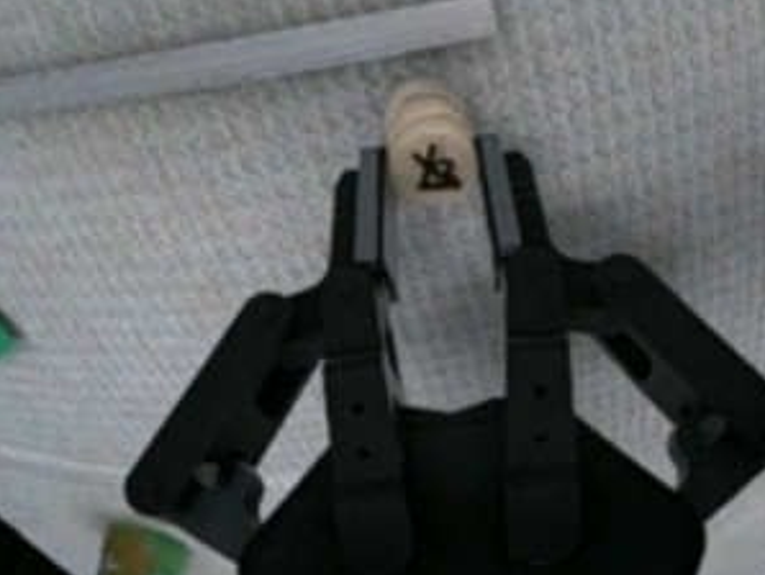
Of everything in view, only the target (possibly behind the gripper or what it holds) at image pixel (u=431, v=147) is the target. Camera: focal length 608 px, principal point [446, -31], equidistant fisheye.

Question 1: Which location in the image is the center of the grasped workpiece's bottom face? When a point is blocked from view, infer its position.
[432, 151]
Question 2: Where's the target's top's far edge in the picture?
[439, 181]
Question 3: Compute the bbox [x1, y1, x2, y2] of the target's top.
[390, 110, 472, 182]
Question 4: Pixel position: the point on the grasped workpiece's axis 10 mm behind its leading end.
[433, 168]
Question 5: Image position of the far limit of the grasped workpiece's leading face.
[440, 186]
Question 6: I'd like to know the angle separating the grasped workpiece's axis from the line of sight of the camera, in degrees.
27.3 degrees
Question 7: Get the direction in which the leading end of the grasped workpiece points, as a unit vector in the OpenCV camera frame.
[-0.03, -0.17, 0.98]
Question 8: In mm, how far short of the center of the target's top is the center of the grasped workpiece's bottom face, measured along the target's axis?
2.3 mm
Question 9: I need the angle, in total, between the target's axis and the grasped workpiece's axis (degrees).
4.9 degrees
